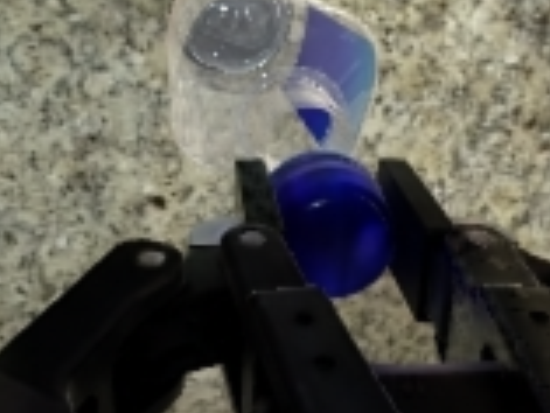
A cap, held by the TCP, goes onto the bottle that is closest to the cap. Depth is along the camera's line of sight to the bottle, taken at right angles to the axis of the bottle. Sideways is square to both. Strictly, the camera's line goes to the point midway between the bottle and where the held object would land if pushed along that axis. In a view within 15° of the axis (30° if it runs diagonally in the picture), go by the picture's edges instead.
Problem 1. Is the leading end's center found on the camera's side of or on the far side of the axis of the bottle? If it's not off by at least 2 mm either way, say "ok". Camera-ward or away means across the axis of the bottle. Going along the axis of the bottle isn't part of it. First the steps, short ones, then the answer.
Leading end at (318, 205), bottle at (307, 148)
Gap along the axis ≈ 5.8 mm
Pushed straight on, it lands at (313, 195)
Its miss has a component of 43.5 px away from the camera
Scale that way ≈ 3.6 px/mm
Offset = 43.5 / 3.6 = 12.1 mm
=> Far side
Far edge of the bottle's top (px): (329, 188)
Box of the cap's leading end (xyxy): [257, 149, 379, 257]
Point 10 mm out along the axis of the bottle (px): (316, 163)
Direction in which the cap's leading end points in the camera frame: [-0.04, -0.31, 0.95]
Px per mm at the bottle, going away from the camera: 3.7
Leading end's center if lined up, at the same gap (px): (312, 157)
